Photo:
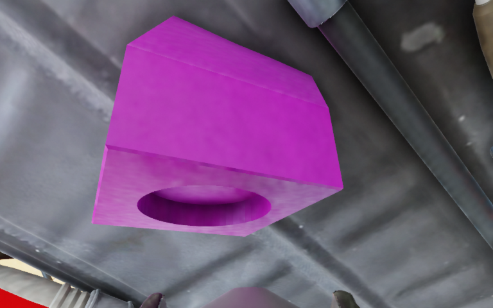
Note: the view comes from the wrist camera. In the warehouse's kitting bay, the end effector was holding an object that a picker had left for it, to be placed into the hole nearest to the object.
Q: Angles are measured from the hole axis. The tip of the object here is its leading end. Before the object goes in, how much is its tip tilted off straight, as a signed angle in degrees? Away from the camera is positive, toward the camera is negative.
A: +4°
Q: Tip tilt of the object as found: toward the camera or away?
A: As found, the tip is tilted 4° away from the camera.
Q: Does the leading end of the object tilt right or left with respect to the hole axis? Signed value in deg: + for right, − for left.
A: 1
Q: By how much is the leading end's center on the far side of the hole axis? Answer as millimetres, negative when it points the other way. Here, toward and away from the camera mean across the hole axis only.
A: 2
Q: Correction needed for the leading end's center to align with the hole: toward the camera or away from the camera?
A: toward
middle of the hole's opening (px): (205, 209)
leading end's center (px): (249, 289)
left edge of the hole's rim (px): (139, 210)
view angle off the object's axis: 82°
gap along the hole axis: 25 mm
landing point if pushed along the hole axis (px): (246, 210)
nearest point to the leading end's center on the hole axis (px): (202, 290)
